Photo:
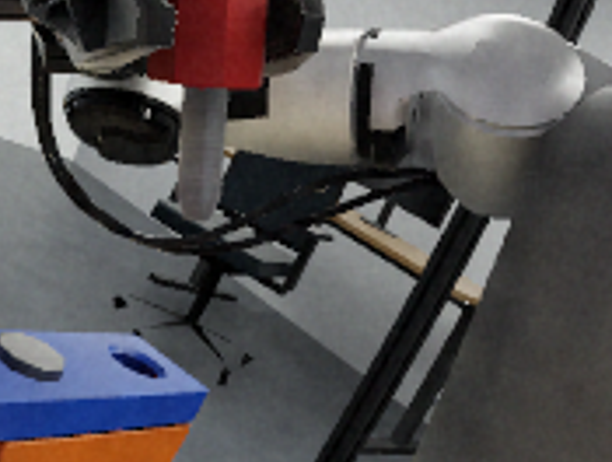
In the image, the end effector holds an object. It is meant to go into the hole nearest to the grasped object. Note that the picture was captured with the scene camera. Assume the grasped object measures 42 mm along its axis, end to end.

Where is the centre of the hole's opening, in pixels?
(137, 361)

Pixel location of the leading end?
(196, 219)

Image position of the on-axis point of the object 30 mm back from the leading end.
(209, 28)

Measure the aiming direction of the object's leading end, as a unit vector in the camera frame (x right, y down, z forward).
[-0.05, 0.95, 0.30]

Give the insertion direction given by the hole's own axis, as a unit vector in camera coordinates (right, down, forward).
[-0.42, 0.87, 0.25]

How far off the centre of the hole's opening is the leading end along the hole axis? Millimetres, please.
24.4 mm

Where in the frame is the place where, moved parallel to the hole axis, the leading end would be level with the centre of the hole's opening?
(131, 351)

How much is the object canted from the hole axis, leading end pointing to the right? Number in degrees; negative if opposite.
22

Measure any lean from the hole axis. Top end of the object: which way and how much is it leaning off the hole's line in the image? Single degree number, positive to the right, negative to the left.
-22°

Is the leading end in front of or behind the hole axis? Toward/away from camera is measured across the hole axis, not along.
behind

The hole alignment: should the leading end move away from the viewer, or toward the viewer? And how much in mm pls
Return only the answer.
toward, 3.3 mm

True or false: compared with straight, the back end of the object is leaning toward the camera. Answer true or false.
true

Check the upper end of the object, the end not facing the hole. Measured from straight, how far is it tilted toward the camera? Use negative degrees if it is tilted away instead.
5°

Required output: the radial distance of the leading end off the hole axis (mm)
3.7 mm
